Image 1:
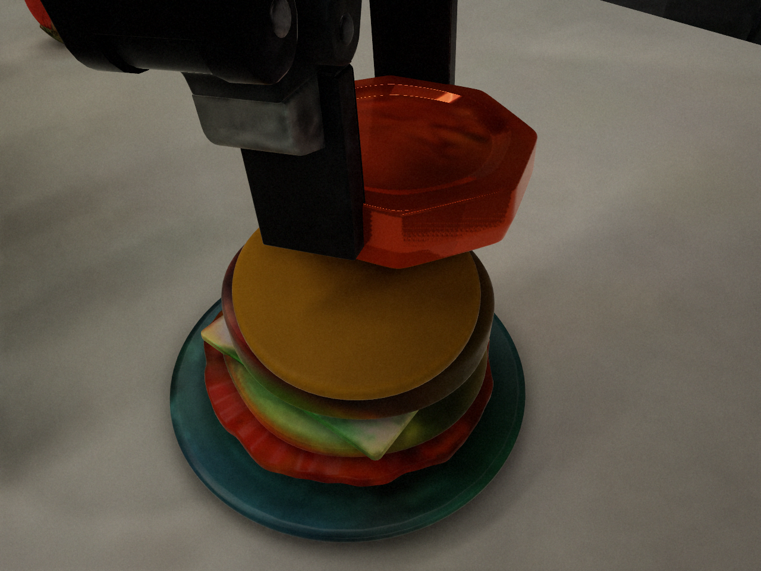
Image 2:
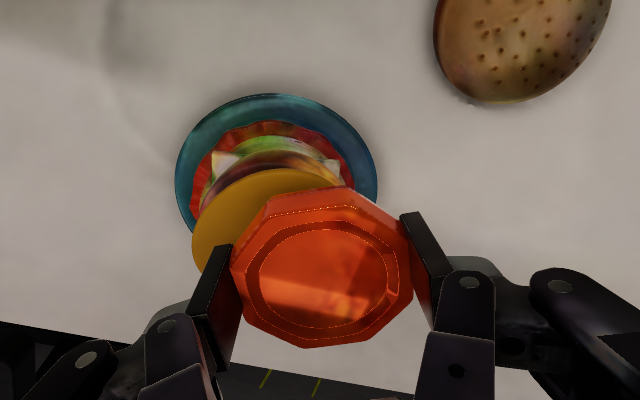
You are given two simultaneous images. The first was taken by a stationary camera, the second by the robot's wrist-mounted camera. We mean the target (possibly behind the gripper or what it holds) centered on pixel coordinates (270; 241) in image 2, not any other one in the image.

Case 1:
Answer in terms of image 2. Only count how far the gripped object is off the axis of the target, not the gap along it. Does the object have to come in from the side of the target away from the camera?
No

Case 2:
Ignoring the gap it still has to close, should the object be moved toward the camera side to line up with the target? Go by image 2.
No

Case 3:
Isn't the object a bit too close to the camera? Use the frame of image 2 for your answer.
Yes

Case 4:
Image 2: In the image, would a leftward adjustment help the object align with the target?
Yes

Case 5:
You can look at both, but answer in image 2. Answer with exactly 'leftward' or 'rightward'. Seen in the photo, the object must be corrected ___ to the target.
leftward
